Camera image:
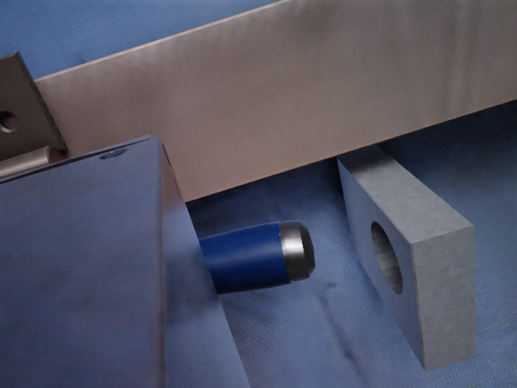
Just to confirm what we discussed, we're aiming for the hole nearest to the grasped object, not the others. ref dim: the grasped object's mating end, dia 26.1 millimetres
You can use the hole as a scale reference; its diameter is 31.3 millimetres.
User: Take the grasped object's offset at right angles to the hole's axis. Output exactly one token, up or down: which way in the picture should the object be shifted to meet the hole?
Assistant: down
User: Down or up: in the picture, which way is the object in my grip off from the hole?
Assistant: up
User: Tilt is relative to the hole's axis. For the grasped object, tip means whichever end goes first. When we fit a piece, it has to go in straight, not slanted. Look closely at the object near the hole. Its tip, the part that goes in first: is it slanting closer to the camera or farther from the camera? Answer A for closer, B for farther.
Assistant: A
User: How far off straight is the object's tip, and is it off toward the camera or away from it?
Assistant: 5°, toward the camera
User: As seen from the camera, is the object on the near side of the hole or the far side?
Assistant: near
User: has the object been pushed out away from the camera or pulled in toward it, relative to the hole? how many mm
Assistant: pulled in toward the camera, 2.9 mm
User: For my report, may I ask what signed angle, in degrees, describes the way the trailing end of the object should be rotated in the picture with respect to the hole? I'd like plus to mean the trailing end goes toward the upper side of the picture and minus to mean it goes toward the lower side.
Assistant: -6°
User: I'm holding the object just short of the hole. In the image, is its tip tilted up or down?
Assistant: Down
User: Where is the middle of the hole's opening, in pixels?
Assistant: [385, 257]
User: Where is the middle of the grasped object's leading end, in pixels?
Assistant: [313, 246]
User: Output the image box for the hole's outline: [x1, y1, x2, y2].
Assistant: [371, 221, 402, 294]
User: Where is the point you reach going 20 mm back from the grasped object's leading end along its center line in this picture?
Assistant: [267, 255]
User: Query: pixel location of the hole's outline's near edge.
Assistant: [396, 256]
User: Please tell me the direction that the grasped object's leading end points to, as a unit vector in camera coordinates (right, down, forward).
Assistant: [0.97, -0.20, -0.12]
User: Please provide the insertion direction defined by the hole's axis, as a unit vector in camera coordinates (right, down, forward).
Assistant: [0.96, -0.28, -0.01]
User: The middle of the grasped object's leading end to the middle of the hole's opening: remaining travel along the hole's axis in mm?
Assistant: 27.6 mm
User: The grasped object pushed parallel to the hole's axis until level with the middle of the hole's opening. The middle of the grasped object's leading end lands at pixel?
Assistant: [377, 228]
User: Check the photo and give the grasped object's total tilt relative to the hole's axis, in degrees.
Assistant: 8
